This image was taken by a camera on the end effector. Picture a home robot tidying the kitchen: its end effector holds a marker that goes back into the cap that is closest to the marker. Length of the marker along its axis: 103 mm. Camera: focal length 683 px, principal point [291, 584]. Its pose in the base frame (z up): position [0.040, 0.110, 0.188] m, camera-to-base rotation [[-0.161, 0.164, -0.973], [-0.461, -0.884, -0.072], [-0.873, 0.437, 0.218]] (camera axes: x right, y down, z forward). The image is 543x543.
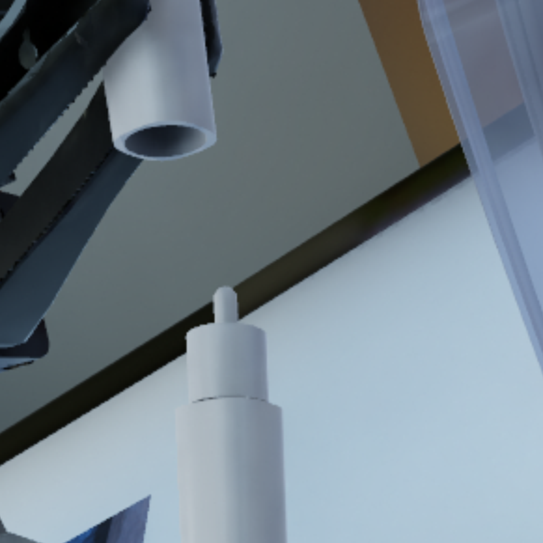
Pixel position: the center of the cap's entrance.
[165, 141]
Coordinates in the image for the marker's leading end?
[224, 287]
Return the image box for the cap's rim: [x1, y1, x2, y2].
[124, 124, 206, 157]
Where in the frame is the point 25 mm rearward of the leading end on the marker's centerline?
[232, 482]
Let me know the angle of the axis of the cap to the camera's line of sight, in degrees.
71 degrees
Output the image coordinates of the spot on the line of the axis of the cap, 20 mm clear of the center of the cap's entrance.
[188, 299]
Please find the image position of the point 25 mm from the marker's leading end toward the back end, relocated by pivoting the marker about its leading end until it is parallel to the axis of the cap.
[249, 481]
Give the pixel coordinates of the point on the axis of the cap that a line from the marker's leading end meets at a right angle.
[188, 303]
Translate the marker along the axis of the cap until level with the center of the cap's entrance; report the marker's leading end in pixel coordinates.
[201, 105]
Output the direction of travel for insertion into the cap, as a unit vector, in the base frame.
[0.11, 0.92, -0.38]
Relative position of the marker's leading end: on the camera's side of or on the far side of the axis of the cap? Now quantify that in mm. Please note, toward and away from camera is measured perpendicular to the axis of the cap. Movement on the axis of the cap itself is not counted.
camera's side, 10 mm
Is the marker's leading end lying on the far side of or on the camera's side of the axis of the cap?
camera's side
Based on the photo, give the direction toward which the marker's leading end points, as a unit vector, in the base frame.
[-0.13, 0.90, -0.41]
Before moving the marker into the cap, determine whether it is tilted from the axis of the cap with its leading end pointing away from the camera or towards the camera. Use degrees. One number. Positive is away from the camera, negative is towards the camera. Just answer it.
12
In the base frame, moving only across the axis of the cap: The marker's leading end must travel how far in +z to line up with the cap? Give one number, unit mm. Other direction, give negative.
7
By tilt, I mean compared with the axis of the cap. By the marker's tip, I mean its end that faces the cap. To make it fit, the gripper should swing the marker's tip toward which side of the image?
Left
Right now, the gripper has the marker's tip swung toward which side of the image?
Right
